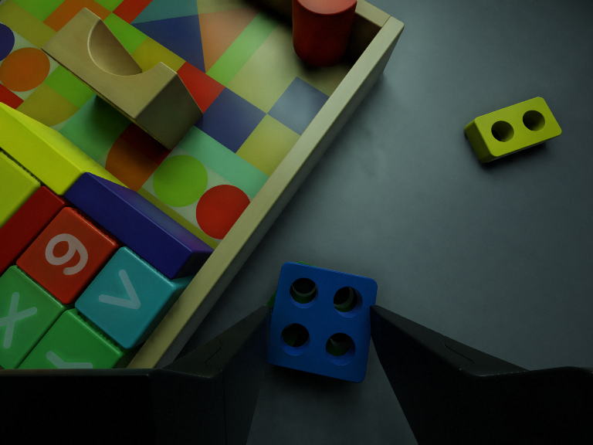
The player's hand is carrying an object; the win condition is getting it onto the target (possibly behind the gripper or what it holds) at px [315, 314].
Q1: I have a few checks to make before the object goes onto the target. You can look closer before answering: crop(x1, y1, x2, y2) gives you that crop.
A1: crop(190, 160, 410, 380)
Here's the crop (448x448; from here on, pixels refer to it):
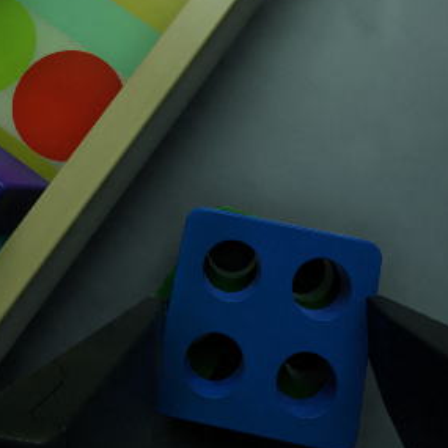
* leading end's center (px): [264, 316]
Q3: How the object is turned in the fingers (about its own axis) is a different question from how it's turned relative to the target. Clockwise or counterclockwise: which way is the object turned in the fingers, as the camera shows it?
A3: clockwise
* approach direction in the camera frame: [0.00, 0.15, 0.99]
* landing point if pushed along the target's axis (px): [262, 312]
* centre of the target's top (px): [254, 315]
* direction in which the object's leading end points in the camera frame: [0.00, 0.15, 0.99]
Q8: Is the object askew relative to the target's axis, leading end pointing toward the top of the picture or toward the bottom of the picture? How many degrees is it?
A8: 0°
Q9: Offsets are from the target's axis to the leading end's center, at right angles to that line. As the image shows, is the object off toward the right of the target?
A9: Yes
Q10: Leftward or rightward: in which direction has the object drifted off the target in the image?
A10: Rightward
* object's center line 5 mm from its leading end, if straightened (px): [267, 321]
